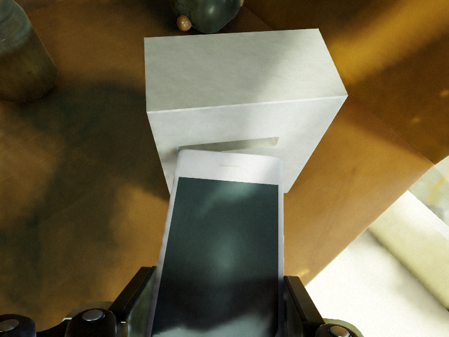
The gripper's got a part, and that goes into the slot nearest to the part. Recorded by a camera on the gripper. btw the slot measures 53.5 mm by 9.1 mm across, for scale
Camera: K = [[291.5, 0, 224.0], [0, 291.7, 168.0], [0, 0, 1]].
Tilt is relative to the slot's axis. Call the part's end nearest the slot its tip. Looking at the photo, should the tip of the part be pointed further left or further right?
It should be pointed further left.
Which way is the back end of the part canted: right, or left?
It's canted left.
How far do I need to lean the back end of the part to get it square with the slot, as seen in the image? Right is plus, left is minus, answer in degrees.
13°
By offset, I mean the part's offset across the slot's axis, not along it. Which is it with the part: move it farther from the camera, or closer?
Move it farther from the camera, 2 mm.
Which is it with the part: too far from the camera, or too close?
Too close to the camera, 2 mm.
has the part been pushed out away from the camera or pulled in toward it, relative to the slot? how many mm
pulled in toward the camera, 2 mm
